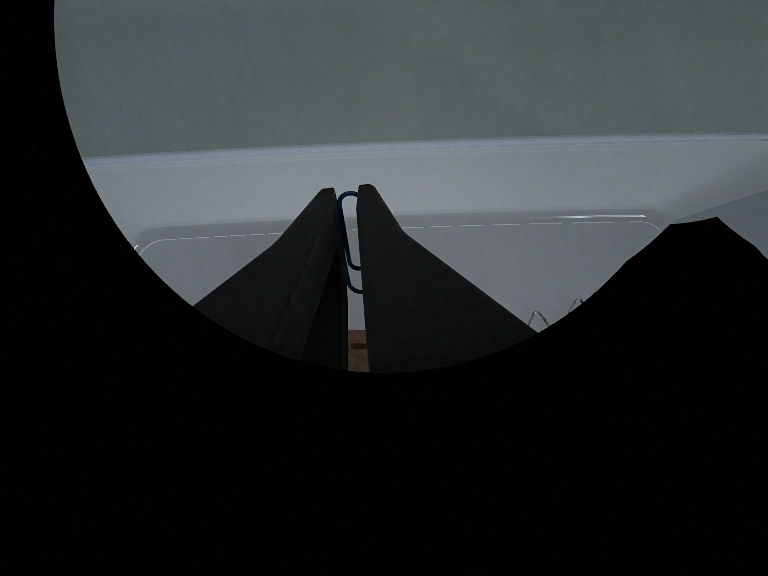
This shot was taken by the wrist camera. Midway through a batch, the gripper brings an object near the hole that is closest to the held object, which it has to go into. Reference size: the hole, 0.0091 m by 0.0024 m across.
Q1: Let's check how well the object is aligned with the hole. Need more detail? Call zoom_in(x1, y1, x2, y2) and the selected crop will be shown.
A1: zoom_in(190, 180, 430, 420)
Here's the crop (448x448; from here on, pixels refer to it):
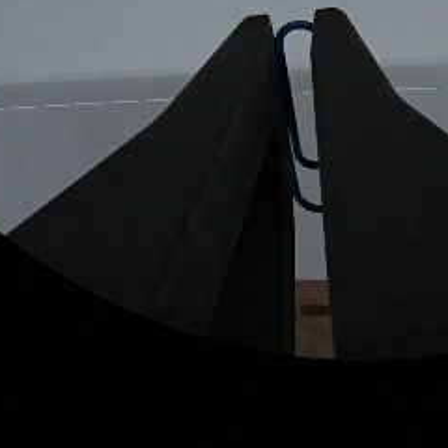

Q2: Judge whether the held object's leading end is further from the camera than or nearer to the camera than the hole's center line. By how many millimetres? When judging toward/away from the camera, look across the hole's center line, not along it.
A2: 0 mm

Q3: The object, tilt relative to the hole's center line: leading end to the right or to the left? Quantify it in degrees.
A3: 5° right

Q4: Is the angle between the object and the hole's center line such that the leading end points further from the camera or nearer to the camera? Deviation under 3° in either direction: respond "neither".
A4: neither

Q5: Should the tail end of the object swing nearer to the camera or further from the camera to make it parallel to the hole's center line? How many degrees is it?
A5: 1° further

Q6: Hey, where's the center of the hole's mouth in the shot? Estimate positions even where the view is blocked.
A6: [332, 310]

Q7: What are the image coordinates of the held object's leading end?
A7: [324, 212]

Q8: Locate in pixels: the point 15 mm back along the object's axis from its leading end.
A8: [308, 115]

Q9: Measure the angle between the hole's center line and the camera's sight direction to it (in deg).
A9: 50

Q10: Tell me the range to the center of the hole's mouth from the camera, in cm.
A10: 15.7 cm

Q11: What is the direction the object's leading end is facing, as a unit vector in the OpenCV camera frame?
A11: [0.11, 0.81, 0.58]

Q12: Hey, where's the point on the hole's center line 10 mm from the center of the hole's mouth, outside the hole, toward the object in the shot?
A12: [329, 253]

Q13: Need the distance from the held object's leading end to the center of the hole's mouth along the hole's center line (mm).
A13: 17

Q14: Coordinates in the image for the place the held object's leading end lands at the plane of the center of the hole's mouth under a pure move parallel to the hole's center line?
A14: [328, 309]

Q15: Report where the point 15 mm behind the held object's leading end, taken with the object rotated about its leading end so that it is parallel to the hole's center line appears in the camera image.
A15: [319, 113]
